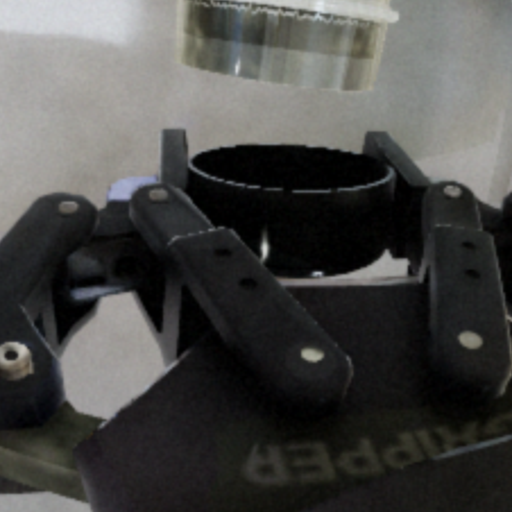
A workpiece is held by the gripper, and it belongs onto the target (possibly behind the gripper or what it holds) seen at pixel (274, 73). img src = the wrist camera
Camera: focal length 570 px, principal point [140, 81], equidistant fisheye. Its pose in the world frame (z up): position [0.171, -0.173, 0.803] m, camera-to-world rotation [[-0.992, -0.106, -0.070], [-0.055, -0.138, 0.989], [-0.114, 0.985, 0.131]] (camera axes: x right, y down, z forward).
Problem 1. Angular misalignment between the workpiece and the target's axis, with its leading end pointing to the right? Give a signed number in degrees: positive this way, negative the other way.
-6
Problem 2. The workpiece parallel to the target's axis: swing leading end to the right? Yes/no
Yes
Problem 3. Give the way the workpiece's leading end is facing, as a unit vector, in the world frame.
[0.09, 0.05, -0.99]
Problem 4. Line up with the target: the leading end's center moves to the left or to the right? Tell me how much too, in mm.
Left, 8 mm
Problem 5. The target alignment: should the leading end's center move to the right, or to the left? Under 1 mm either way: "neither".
Left
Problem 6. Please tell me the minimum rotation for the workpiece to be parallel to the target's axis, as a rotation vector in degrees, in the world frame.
[-3, 5, 0]
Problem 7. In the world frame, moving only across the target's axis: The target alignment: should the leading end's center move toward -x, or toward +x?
+x
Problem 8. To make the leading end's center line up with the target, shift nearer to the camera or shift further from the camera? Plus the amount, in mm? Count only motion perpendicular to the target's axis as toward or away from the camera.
Hard to tell from this view: somewhere between 16 mm nearer and 9 mm further. I'd look again from closer, or from another side.
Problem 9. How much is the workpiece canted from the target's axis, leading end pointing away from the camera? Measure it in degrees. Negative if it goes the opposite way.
1
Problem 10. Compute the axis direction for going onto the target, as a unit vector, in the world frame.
[0.00, 0.00, -1.00]
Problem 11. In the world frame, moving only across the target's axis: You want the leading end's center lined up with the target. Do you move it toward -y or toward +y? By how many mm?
-y, 3 mm
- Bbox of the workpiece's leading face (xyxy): [185, 143, 395, 192]
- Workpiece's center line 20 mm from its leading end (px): [285, 236]
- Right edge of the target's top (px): [373, 88]
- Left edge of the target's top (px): [175, 59]
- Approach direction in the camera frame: [0.11, -0.98, -0.13]
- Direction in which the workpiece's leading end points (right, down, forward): [0.02, -1.00, -0.08]
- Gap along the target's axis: 23 mm
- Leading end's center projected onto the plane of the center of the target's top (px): [304, 75]
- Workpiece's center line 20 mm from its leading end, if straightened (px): [277, 235]
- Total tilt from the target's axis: 6°
